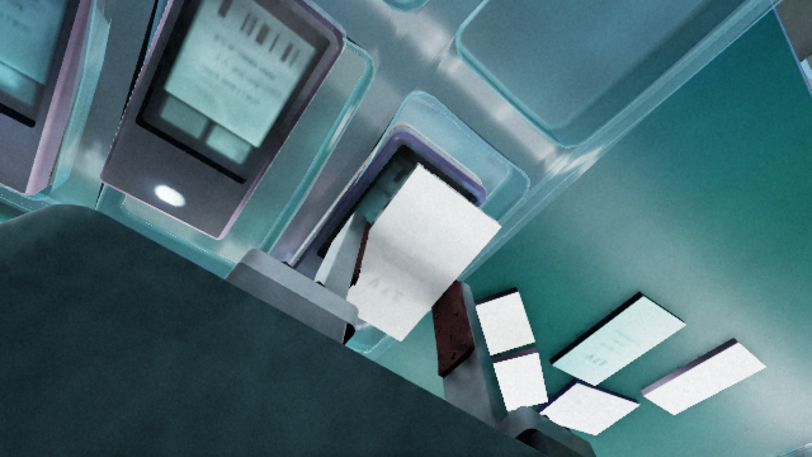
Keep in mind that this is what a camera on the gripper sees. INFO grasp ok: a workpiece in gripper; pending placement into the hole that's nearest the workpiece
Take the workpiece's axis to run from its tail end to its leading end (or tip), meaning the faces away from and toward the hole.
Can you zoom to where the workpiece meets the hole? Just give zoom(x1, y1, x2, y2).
zoom(270, 70, 610, 410)
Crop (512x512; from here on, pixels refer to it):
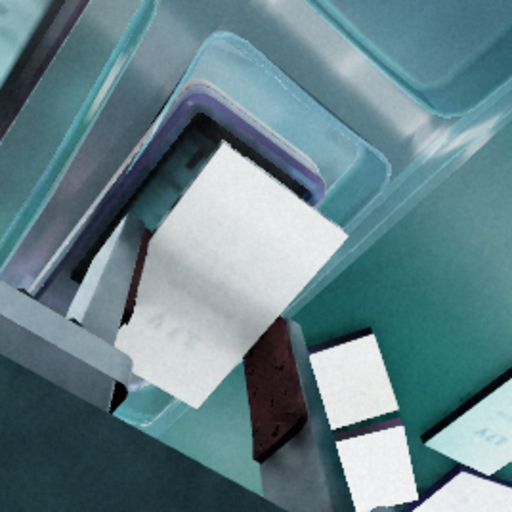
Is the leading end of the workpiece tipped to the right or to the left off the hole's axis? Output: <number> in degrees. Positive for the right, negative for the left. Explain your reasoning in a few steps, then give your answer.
Leading end at [207, 281]
10 mm back along its center line: [210, 298]
If it were straight, that would be at [210, 304]
The difference has a component of 0.6 px to the right
At about 3.86 px/mm, that's 0.6 / 3.86 = 0.2 mm
Its tail end leans asin(0.2 / 10) = 1° that way, so its leading end points to the left
So: -1
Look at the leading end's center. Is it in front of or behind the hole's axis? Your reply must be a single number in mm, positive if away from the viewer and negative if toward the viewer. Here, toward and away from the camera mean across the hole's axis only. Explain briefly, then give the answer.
Leading end at [207, 281], hole at [186, 237]
Gap along the axis ≈ 21.6 mm
Pushed straight in, it lands at [203, 238]
Its miss has a component of 3.0 px away from the viewer
Scale that way ≈ 2.74 px/mm
Offset = 3.0 / 2.74 = 1.1 mm
So: 1.1
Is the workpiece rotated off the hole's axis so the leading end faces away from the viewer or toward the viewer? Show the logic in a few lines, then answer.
If it were straight, the workpiece would be seen about 37° from end-on
It's seen about 26° from end-on
Its tail end leans 37 - 26 = 11° toward the viewer, so its leading end points away from the viewer
So: away
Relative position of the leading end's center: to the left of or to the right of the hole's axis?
right
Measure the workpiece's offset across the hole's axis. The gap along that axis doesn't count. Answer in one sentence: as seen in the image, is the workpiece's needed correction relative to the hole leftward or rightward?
Its needed correction is leftward.
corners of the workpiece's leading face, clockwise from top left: [222, 138], [344, 229], [196, 399], [77, 330]
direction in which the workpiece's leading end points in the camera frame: [-0.06, -0.36, 0.93]
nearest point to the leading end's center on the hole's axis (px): [189, 279]
